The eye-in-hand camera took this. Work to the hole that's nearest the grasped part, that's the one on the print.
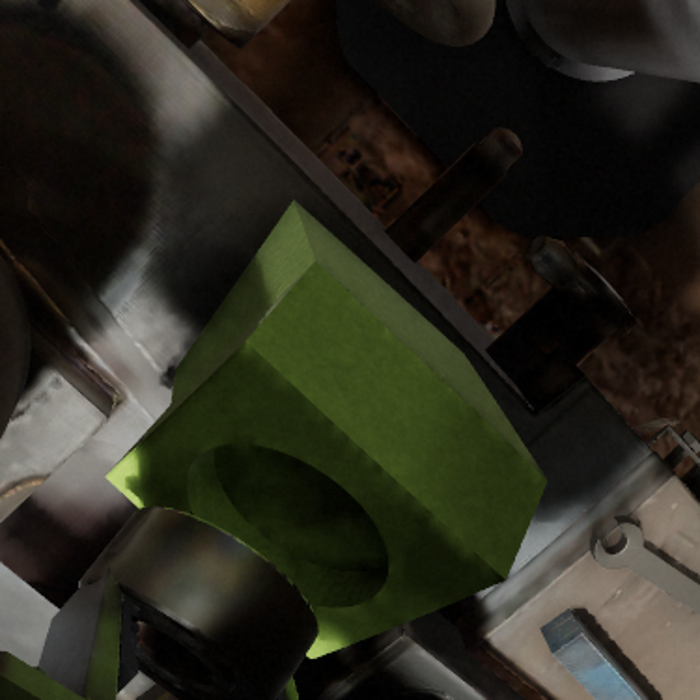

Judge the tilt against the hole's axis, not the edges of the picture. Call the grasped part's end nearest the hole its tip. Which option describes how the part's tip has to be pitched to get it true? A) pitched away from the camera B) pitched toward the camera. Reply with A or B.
A
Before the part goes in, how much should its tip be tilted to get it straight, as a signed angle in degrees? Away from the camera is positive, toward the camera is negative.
+9.5°
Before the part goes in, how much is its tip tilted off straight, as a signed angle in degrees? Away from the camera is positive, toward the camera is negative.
-9.5°
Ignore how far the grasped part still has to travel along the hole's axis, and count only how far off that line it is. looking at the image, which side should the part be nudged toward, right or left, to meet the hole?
right
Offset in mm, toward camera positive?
3.6 mm
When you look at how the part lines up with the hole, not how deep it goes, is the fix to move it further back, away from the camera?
Yes
